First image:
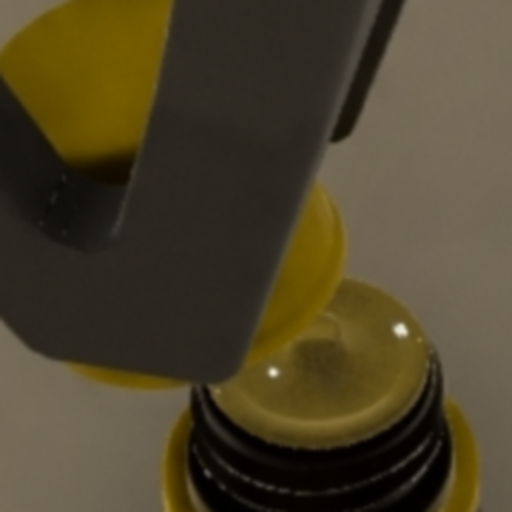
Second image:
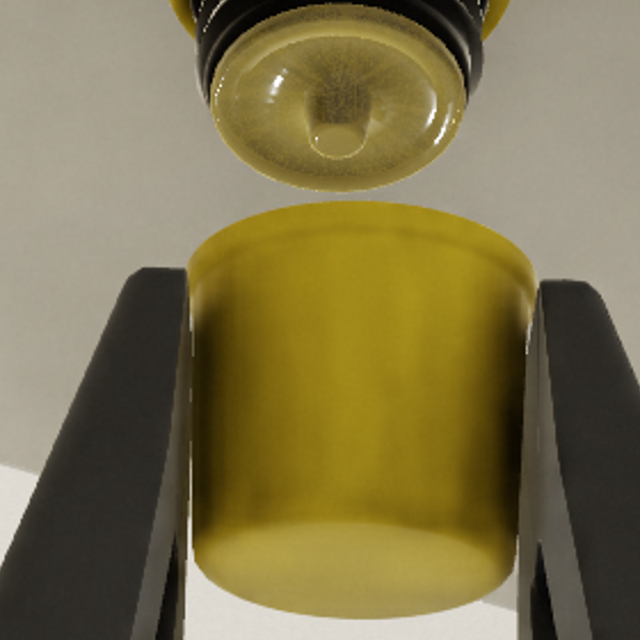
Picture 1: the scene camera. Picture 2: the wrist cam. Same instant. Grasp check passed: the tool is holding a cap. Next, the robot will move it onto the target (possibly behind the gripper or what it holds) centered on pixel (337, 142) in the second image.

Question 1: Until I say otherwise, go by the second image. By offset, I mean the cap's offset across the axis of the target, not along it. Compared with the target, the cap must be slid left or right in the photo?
Left
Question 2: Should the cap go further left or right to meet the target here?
left
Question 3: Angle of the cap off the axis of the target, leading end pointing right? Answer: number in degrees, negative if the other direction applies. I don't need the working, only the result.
1
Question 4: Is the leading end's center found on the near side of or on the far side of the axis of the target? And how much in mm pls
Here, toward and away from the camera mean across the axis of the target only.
8.2 mm to the far side
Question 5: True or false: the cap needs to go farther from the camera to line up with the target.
False
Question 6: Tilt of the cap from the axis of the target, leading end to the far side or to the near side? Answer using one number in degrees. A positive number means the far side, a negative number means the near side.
-14
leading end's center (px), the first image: (192, 277)
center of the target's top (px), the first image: (315, 327)
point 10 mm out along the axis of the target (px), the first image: (311, 227)
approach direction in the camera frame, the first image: [-0.06, 0.65, 0.75]
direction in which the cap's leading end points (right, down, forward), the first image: [0.18, 0.70, 0.69]
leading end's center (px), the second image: (360, 282)
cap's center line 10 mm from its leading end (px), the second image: (356, 431)
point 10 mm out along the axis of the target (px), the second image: (336, 268)
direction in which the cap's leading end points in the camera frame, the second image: [0.04, -0.91, 0.41]
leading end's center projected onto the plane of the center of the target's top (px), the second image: (360, 232)
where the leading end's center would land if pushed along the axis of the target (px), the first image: (195, 318)
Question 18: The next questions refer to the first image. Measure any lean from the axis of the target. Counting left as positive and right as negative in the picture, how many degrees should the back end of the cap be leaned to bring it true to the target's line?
-13°
